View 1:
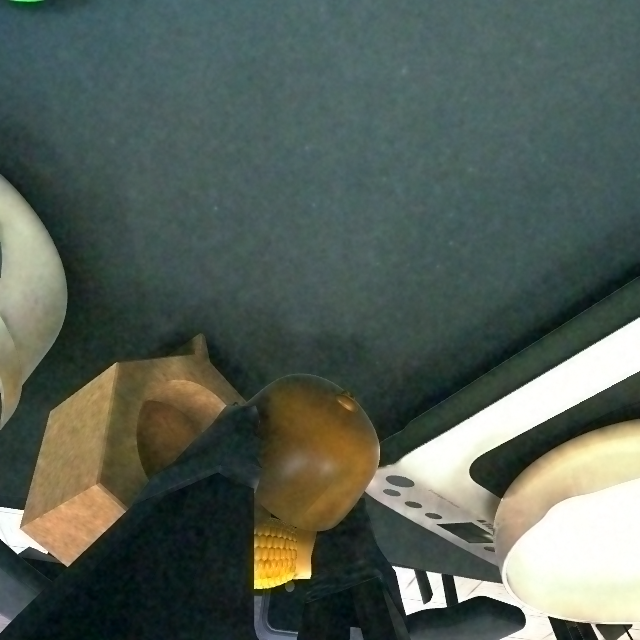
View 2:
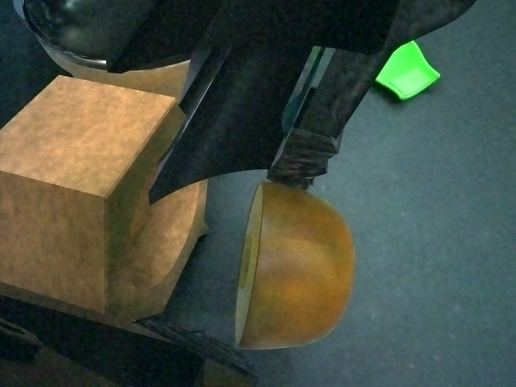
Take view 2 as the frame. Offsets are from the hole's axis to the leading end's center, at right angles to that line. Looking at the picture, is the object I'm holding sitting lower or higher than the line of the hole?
lower

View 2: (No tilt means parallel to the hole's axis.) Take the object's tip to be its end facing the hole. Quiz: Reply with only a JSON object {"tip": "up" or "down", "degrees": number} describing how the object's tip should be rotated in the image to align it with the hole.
{"tip": "up", "degrees": 6}

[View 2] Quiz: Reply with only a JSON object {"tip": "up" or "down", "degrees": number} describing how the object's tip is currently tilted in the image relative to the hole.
{"tip": "down", "degrees": 6}

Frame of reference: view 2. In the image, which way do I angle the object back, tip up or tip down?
Tip up

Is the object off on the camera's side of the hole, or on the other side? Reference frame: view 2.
the camera's side

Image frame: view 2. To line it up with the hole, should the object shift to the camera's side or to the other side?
the other side

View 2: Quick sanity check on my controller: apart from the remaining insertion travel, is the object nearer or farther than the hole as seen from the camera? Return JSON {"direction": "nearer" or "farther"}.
{"direction": "nearer"}

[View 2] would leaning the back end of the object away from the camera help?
no
